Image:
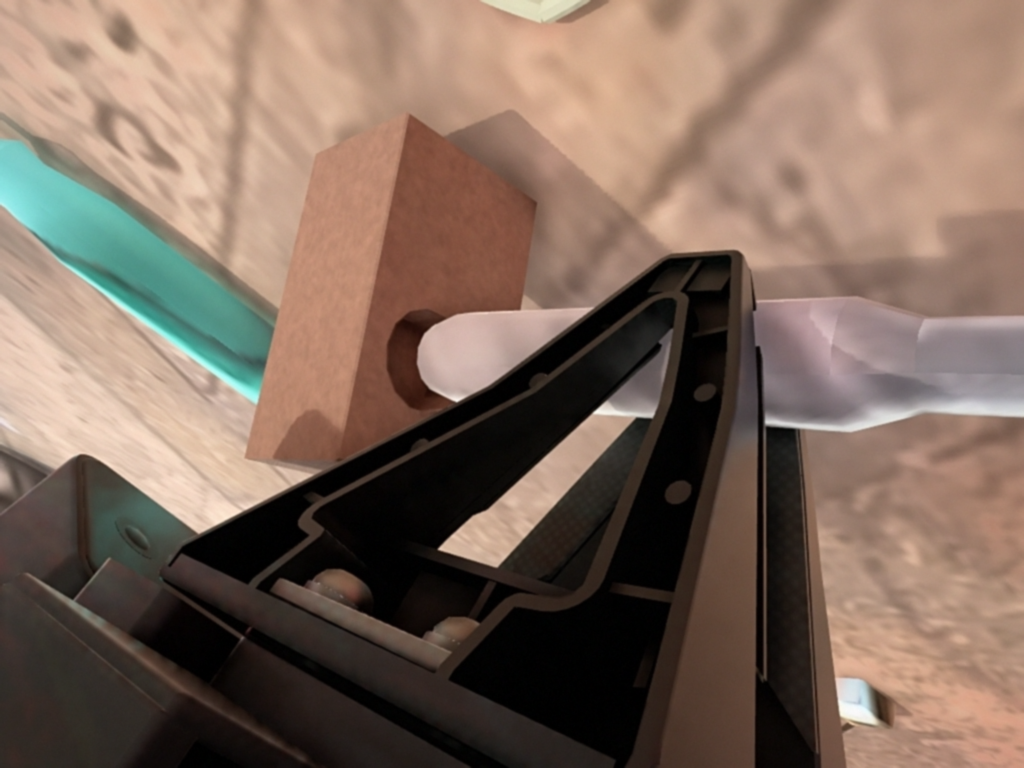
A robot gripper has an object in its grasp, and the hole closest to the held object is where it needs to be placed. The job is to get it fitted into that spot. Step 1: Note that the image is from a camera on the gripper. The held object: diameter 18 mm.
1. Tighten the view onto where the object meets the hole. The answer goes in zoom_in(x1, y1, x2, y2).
zoom_in(320, 240, 520, 440)
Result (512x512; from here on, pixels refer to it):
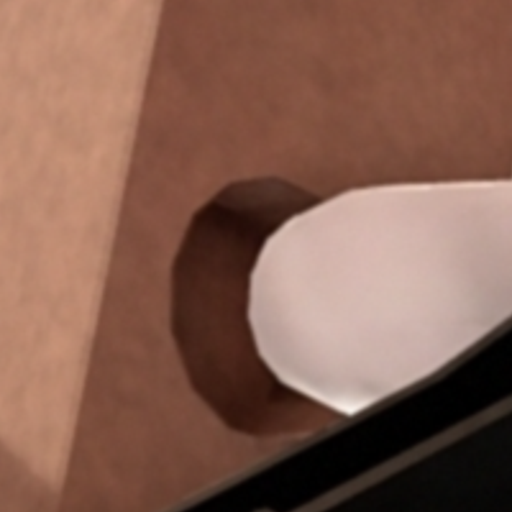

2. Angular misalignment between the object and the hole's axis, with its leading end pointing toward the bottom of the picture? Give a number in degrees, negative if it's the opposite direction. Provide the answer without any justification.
-5

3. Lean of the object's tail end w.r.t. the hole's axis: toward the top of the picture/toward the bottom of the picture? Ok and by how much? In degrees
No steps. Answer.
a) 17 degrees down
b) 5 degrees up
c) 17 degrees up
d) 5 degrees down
d
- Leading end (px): (315, 303)
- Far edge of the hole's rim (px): (370, 297)
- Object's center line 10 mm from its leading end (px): (407, 304)
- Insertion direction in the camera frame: [-0.74, 0.06, 0.67]
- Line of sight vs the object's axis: 43 degrees
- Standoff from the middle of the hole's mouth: 5.4 mm
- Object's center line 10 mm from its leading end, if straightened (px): (406, 292)
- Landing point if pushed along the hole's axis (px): (270, 308)
